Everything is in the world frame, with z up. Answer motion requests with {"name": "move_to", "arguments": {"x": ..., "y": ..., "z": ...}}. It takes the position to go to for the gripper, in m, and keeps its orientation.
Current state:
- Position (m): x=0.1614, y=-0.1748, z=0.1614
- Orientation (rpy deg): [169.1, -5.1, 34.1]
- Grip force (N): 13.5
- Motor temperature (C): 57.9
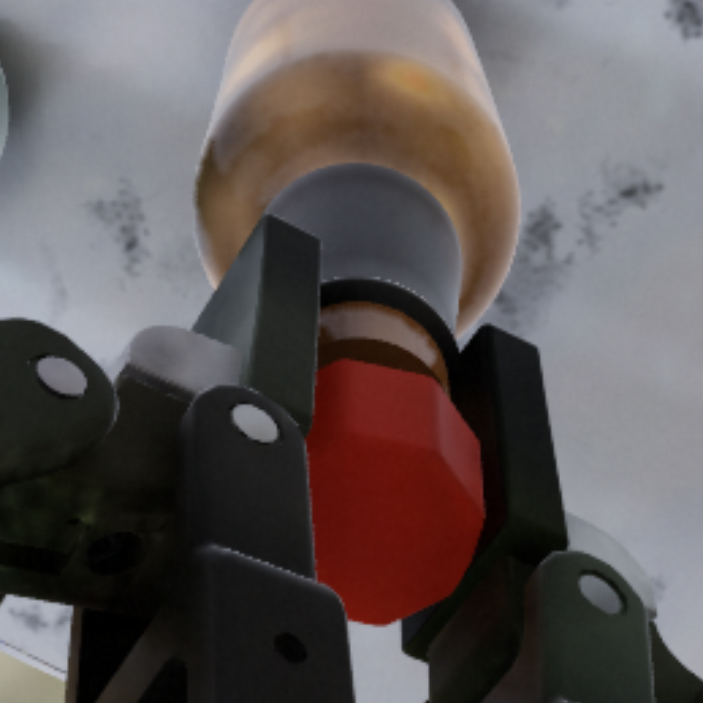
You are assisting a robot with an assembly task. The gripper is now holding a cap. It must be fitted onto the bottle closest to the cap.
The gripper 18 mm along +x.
{"name": "move_to", "arguments": {"x": 0.1794, "y": -0.1748, "z": 0.1614}}
